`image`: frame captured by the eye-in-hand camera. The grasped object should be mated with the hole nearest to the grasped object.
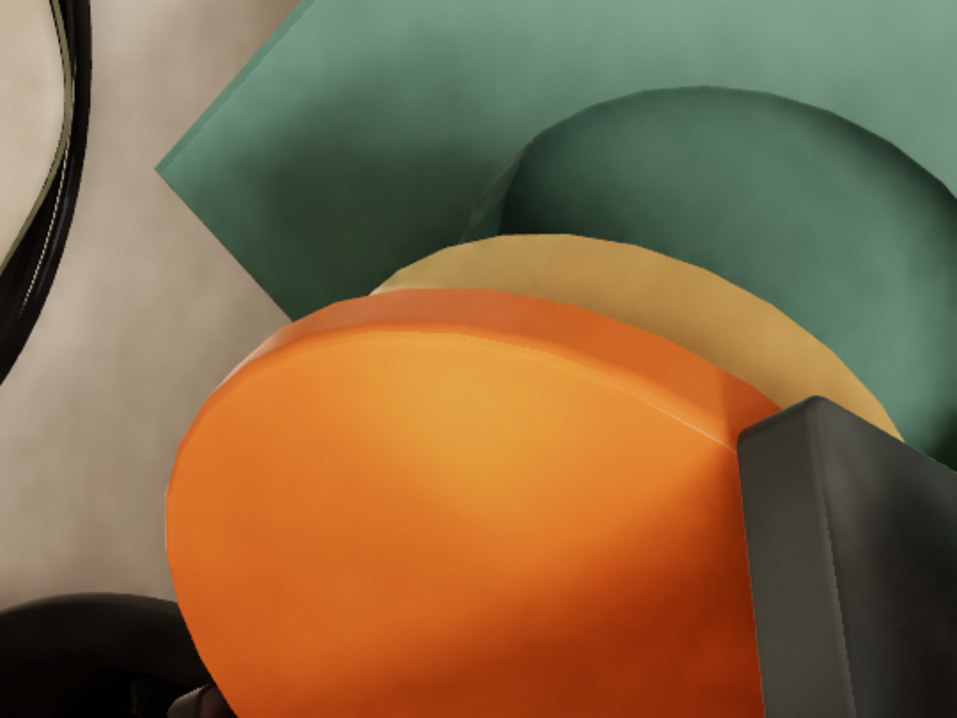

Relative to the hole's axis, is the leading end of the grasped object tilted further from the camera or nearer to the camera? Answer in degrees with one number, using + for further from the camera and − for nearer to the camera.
-4
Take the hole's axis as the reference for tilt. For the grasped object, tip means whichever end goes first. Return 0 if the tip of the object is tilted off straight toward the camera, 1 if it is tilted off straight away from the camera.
0
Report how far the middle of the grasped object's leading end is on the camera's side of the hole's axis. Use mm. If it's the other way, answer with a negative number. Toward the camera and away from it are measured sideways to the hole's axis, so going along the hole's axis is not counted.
-4
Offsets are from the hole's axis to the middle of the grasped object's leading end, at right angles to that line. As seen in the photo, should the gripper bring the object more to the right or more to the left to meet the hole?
It should bring it more to the right.
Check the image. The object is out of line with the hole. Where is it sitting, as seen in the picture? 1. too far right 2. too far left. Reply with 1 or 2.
2
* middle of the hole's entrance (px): (714, 362)
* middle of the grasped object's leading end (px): (604, 503)
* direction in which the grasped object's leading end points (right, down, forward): [0.44, -0.50, 0.75]
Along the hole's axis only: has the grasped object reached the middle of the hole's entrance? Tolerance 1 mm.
no
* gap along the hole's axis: 29 mm
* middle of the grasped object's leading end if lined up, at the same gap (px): (646, 495)
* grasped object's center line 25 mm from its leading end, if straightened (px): (521, 655)
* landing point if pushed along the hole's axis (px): (677, 371)
